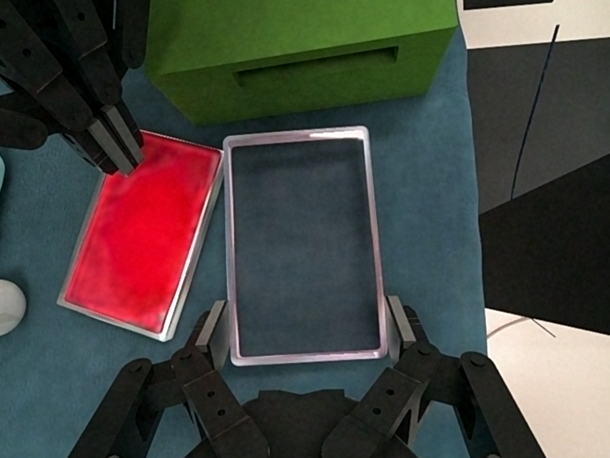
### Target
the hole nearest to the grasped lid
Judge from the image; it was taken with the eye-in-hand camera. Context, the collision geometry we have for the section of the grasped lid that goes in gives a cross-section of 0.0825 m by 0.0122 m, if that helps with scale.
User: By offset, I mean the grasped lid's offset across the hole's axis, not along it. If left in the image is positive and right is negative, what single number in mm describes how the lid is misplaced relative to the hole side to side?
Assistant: +13 mm
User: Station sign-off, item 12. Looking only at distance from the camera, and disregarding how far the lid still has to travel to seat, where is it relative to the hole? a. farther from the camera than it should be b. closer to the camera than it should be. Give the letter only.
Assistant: a
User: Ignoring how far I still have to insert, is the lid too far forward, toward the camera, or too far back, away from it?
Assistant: It's too far back.
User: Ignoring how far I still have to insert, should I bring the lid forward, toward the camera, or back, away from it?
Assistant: I should bring it forward.
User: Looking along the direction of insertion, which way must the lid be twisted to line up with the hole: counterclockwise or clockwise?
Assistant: counterclockwise
